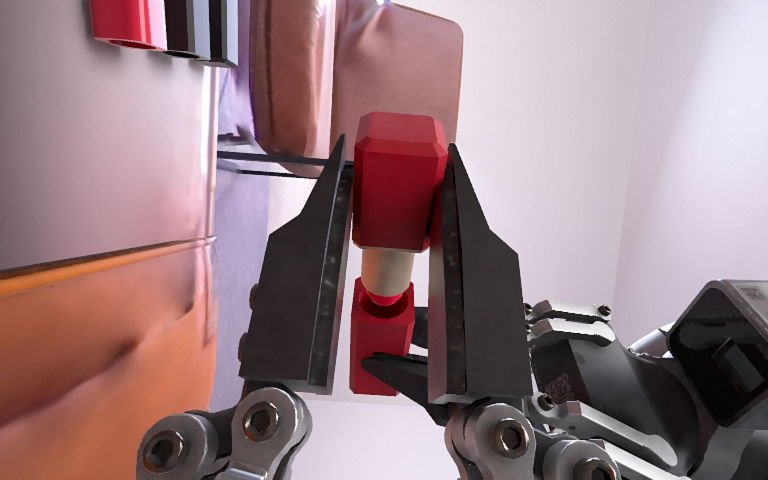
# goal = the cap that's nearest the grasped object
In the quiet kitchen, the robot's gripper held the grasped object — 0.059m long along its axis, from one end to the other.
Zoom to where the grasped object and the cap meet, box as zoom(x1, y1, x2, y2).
zoom(320, 180, 510, 370)
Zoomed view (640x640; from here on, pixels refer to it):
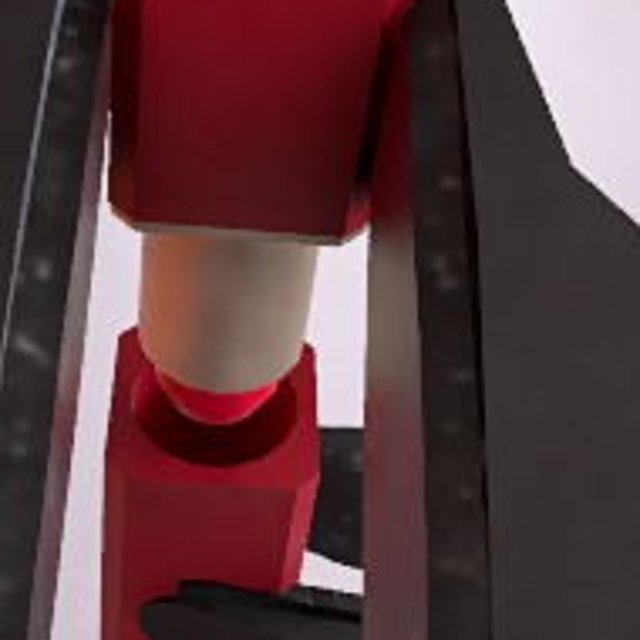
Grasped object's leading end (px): [214, 399]
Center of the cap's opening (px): [214, 400]
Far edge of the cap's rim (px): [220, 340]
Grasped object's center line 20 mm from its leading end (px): [230, 245]
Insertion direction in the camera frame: [-0.07, 0.76, 0.64]
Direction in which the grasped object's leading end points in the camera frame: [-0.07, 0.77, 0.63]
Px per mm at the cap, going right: 10.0
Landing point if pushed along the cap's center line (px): [212, 415]
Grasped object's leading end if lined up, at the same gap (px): [216, 385]
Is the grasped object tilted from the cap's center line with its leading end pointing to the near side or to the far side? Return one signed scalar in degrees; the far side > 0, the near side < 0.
-1
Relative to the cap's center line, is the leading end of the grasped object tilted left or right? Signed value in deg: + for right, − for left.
0
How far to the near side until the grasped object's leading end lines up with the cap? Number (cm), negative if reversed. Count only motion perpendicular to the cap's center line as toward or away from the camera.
-0.19
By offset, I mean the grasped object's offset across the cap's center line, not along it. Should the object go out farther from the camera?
Yes
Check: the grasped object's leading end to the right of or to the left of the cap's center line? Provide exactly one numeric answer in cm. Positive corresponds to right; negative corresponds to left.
-0.01
